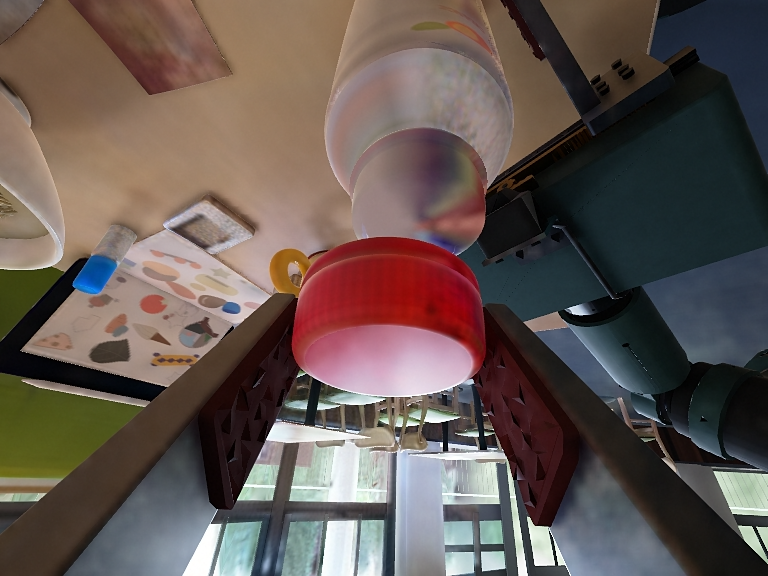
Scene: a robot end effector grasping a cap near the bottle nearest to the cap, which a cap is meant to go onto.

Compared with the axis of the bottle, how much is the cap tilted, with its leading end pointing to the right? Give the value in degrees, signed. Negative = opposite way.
-1
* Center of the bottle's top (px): (417, 226)
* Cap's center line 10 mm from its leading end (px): (388, 336)
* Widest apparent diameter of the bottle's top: 134 px
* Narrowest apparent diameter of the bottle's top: 95 px
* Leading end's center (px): (389, 299)
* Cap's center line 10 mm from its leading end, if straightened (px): (388, 338)
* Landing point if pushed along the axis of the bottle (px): (392, 230)

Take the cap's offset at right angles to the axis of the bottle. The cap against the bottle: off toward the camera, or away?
away

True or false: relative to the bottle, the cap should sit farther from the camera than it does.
False
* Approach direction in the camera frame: [0.05, -0.85, 0.53]

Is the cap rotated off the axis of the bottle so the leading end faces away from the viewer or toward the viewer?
Away

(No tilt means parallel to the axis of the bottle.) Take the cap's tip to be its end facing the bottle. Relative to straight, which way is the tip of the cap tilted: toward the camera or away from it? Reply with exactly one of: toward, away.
away

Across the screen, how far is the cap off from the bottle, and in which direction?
6.7 mm to the left

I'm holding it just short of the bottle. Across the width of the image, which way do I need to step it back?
To the right.
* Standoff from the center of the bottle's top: 22.2 mm
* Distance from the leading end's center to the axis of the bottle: 6.9 mm
